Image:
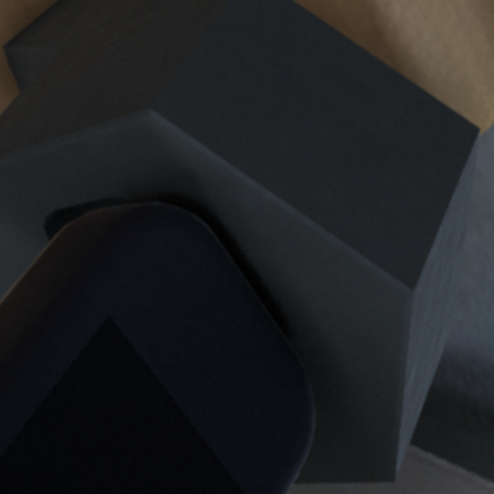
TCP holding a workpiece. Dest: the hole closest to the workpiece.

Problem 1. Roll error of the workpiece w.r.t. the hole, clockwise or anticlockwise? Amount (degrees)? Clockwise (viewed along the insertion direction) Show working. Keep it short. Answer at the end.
Across its leading end, its midline runs from x=162, y=207 to x=279, y=374
Matched to the hole, that would run from x=162, y=207 to x=279, y=374
So it's rolled about 0°
Answer: 0°
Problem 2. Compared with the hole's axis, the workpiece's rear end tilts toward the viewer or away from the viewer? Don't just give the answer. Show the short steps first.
Leading end at x=223, y=293
30 mm back along its center line: x=139, y=414
If it were straight, that would be at x=156, y=412
The difference has a component of 13.0 px away from the viewer
At about 3.17 px/mm, that's 13.0 / 3.17 = 4.1 mm
Its rear end leans asin(4.1 / 30) = 8° that way, so its leading end points toward the viewer
Answer: Away
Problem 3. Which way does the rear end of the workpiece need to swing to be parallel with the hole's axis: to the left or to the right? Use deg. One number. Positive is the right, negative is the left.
+4
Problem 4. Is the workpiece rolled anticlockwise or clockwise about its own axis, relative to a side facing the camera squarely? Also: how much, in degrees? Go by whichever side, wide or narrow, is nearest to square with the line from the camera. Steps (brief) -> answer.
Across its leading end, its midline runs from x=162, y=207 to x=279, y=374
Square to the camera, that would run from x=129, y=227 to x=320, y=361
So it's rolled about 35° clockwise
Answer: Clockwise, 35°
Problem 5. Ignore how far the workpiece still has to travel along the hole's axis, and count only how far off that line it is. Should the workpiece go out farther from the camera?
Yes
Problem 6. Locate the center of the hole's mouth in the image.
x=169, y=327
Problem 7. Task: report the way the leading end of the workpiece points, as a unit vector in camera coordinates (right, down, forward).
[0.54, -0.65, 0.53]
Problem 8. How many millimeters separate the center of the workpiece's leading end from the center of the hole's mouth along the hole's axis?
3.7 mm
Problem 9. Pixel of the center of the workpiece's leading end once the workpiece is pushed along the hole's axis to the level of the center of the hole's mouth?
x=231, y=280
